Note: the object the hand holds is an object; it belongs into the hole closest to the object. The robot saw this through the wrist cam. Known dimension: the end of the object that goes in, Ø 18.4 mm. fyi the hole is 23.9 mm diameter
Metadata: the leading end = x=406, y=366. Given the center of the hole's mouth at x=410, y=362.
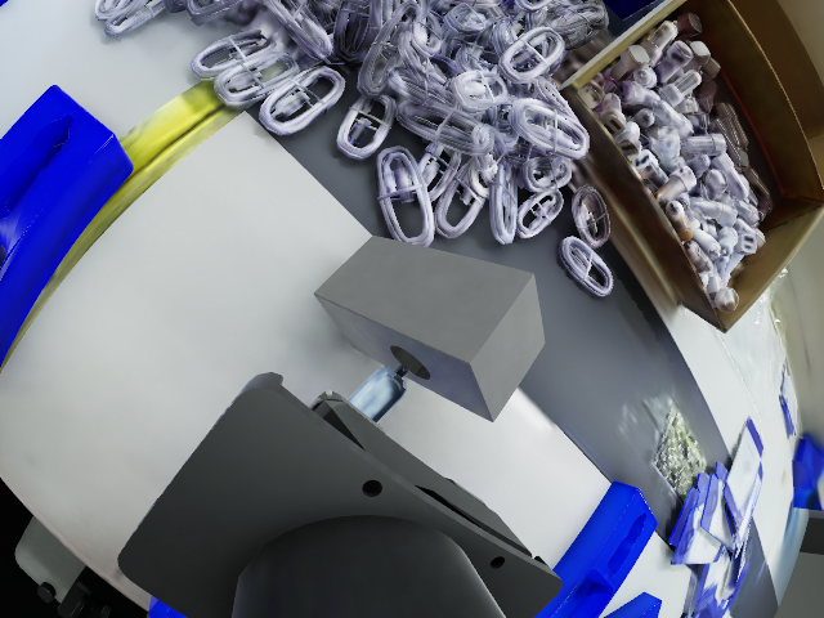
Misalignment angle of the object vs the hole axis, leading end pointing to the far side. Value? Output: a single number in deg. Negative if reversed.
-13

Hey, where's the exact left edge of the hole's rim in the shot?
x=390, y=346

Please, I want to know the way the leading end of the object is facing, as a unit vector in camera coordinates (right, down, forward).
[0.69, -0.71, 0.15]

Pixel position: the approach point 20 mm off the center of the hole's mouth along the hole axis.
x=383, y=394

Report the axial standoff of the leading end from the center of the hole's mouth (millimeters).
1.9 mm

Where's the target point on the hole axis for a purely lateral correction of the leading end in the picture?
x=407, y=365

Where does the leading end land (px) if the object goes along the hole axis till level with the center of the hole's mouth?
x=408, y=363
